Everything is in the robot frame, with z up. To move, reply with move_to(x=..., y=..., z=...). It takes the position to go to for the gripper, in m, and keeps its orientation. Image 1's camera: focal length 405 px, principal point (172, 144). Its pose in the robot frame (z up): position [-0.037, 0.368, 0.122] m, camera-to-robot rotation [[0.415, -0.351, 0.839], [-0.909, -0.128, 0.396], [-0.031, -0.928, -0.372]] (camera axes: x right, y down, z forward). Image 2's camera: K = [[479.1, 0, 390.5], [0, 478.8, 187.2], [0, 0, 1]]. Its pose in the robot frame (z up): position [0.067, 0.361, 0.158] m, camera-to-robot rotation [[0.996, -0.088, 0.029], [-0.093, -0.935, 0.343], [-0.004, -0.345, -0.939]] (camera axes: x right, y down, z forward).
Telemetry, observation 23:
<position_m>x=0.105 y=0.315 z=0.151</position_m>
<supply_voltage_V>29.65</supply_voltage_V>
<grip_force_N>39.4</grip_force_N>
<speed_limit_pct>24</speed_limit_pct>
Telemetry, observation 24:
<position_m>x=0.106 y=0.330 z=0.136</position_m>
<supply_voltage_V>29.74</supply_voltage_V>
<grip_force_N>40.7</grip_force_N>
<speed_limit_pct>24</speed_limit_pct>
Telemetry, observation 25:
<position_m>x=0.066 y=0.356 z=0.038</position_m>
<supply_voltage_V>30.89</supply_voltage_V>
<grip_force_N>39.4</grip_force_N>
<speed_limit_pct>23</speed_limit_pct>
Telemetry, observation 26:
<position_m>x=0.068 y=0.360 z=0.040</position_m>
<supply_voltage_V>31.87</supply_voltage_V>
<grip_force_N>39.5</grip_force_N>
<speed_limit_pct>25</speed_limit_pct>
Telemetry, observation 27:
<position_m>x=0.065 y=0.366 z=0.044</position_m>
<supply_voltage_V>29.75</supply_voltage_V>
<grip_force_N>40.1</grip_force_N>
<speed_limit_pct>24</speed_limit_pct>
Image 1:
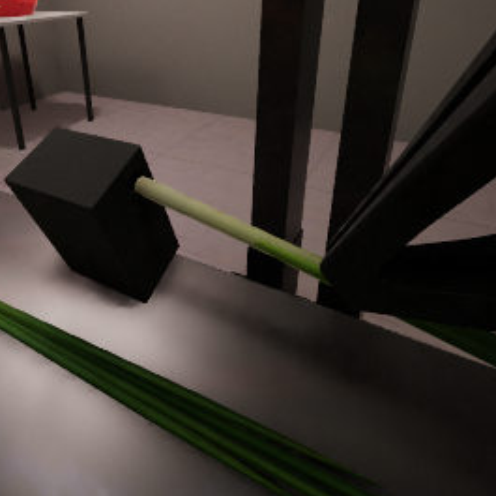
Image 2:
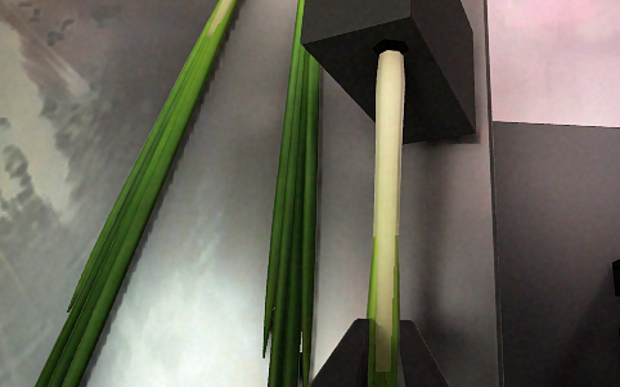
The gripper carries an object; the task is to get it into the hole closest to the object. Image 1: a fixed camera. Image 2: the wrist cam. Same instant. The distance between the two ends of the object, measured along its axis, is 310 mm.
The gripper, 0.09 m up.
move_to(x=0.065, y=0.366, z=0.134)
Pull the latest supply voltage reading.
29.75 V
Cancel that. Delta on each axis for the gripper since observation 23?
x=-0.040 y=0.051 z=-0.107
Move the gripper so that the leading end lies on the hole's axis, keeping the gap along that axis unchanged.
move_to(x=0.065, y=0.366, z=0.044)
